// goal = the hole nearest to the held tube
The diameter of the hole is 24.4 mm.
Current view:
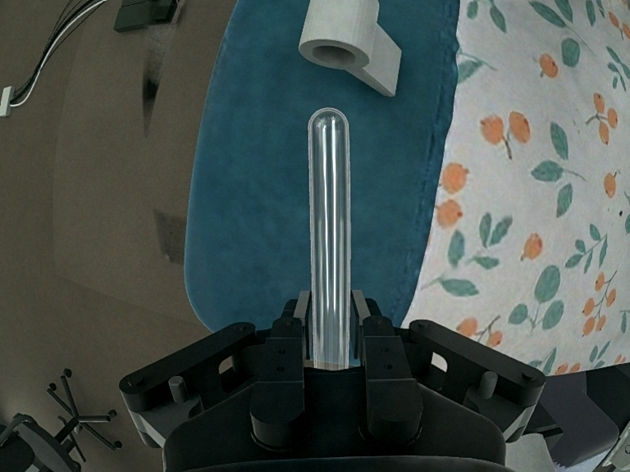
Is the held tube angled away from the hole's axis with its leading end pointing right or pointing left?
left
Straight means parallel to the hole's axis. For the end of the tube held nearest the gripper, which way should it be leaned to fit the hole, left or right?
left
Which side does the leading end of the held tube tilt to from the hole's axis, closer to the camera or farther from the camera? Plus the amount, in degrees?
farther, 2 degrees
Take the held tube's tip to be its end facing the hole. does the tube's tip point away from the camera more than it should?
yes
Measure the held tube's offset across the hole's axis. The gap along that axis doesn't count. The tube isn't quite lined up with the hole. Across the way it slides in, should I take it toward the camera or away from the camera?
away
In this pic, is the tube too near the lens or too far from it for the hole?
Too near
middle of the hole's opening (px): [333, 55]
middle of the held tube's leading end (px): [327, 108]
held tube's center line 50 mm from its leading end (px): [330, 209]
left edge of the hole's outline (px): [311, 51]
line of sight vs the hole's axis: 66 degrees
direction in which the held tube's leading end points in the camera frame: [-0.02, -0.99, -0.17]
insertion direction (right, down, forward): [0.19, -0.96, -0.19]
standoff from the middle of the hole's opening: 32.8 mm
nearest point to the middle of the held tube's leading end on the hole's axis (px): [322, 111]
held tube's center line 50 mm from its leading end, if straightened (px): [308, 207]
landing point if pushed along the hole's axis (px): [339, 50]
